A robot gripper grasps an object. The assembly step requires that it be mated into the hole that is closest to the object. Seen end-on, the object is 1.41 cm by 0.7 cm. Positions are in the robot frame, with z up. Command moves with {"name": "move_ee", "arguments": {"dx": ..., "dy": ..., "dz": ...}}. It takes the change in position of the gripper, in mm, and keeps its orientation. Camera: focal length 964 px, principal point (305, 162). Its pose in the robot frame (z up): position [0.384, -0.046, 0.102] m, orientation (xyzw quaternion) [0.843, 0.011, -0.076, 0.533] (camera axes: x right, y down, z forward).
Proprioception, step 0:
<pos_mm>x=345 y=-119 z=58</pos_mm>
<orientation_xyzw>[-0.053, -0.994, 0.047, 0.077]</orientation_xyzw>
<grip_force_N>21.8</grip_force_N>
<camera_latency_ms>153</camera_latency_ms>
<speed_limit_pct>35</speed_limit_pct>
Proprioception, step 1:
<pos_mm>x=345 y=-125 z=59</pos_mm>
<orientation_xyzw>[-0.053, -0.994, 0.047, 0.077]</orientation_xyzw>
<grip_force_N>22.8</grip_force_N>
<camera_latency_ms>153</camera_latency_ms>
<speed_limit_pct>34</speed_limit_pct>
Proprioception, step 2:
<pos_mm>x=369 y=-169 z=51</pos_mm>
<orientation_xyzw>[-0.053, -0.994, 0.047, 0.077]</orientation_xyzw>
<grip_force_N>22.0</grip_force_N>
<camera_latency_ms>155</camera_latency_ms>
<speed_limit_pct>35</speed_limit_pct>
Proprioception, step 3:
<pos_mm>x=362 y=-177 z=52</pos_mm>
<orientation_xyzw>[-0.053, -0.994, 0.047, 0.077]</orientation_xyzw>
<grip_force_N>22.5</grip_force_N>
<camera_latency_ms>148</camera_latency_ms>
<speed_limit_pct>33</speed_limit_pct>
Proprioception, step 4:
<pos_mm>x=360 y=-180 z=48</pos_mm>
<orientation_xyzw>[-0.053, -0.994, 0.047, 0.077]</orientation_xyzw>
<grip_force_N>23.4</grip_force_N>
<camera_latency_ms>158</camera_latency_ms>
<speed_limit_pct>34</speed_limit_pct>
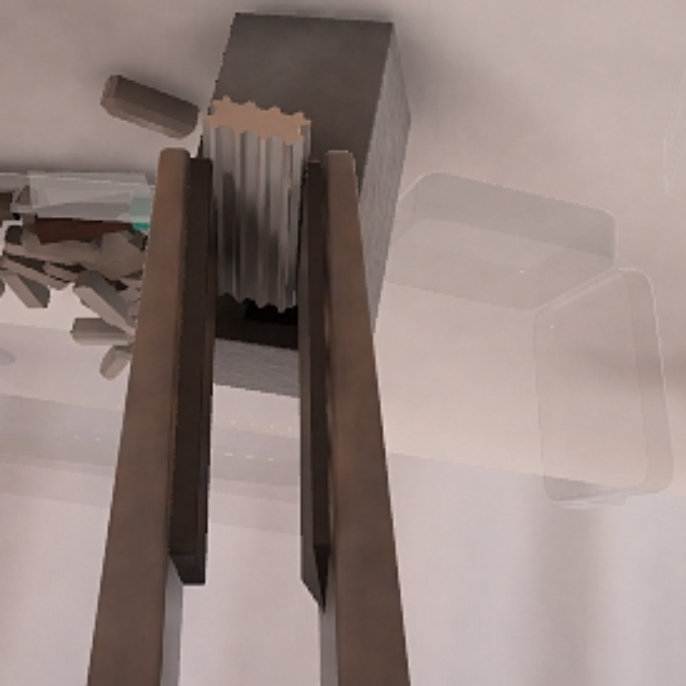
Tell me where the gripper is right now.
x=360 y=-180 z=48
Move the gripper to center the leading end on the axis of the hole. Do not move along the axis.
{"name": "move_ee", "arguments": {"dx": 0, "dy": 0, "dz": 0}}
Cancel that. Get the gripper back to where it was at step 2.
{"name": "move_ee", "arguments": {"dx": 9, "dy": 11, "dz": 3}}
